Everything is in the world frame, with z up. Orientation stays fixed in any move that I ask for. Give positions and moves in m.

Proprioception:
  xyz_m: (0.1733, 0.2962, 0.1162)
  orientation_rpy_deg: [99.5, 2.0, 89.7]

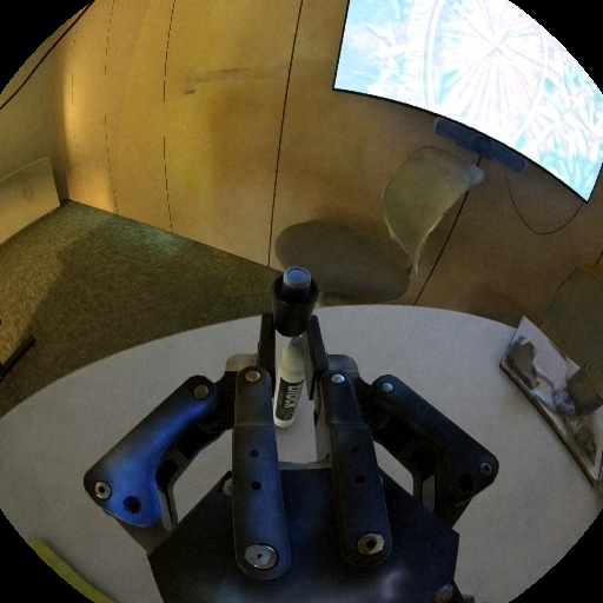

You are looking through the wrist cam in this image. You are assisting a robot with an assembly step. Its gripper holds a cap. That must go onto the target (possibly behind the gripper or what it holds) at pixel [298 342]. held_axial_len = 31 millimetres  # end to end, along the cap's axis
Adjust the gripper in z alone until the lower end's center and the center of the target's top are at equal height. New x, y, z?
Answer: (0.1733, 0.2962, 0.0997)
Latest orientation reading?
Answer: [99.5, 2.0, 89.7]
